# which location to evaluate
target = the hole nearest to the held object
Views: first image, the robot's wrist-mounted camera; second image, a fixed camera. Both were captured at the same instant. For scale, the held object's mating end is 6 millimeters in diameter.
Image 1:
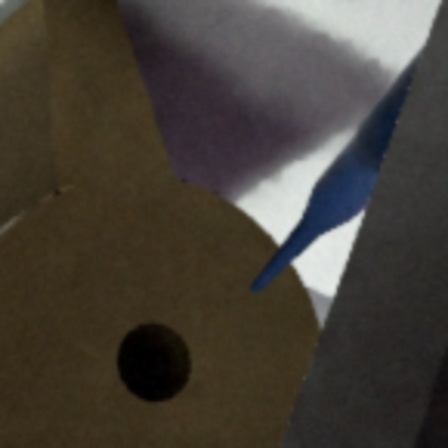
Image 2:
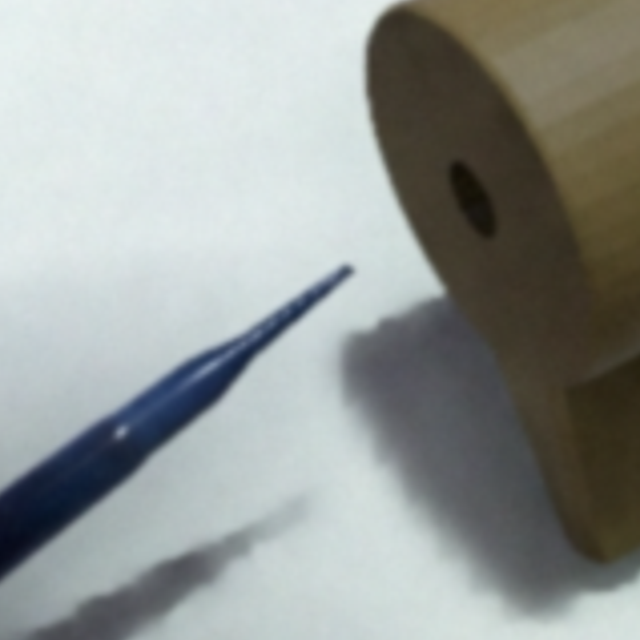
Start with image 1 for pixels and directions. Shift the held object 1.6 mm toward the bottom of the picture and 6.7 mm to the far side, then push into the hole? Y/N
No. That move goes the wrong way. Swing the held object's tail end 12 degrees toward the bottom of the picture and 5 degrees to the near side, pivoting on its leading end. Shift the held object 1.6 mm toward the bottom of the picture and 6.7 mm to the near side. Then push it straight in.
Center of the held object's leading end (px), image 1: (255,288)
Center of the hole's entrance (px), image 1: (154,362)
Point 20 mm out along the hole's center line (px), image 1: (253,310)
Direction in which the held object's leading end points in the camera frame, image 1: [-0.54, 0.59, 0.60]
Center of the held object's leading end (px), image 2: (350,268)
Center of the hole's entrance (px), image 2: (472,200)
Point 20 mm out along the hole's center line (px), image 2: (277,295)
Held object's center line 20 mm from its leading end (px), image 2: (177,400)
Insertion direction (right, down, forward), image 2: [0.89, -0.43, 0.16]
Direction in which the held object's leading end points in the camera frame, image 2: [0.79, -0.61, 0.05]
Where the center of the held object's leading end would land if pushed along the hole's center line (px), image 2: (451,218)
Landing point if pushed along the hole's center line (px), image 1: (203,316)
